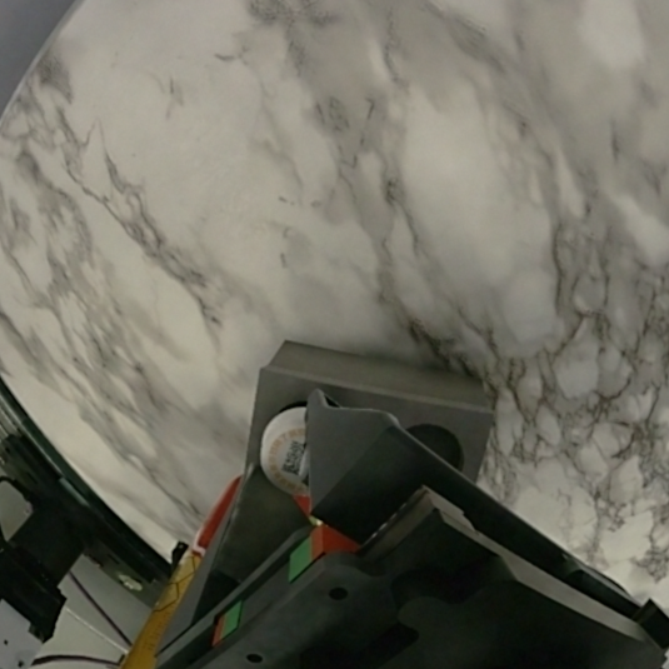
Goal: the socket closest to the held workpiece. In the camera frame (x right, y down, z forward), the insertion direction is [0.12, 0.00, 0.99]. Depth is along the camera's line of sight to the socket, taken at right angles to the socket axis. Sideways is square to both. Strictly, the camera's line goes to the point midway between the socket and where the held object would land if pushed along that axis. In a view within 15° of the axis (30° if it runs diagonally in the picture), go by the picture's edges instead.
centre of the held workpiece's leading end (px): (304, 446)
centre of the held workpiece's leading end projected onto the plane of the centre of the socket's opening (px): (306, 441)

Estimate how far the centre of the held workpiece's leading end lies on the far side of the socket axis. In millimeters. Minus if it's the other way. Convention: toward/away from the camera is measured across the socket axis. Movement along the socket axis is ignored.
0.5
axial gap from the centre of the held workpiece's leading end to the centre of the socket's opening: 6.1 mm

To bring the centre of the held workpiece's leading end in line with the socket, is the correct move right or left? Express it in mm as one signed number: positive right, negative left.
0.0

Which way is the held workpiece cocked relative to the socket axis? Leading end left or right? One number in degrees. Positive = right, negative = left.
-11
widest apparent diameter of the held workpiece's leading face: 83 px
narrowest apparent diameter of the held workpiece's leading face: 75 px
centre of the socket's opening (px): (307, 440)
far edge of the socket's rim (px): (288, 471)
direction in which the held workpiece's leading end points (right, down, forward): [-0.05, -0.10, 0.99]
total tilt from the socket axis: 11 deg
